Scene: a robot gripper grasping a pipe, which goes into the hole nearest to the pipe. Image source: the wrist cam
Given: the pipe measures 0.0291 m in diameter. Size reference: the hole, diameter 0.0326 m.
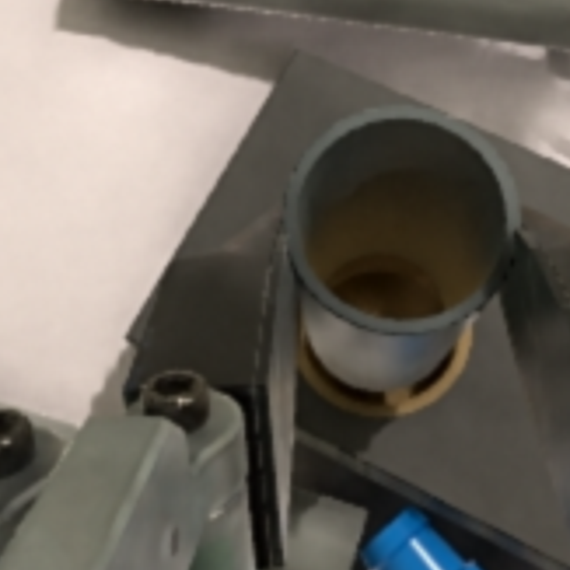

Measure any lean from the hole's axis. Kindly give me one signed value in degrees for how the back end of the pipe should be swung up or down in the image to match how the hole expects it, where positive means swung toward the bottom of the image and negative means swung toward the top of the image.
-5°
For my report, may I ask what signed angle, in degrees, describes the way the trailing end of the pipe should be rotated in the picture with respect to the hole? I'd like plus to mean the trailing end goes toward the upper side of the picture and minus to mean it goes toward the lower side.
+5°
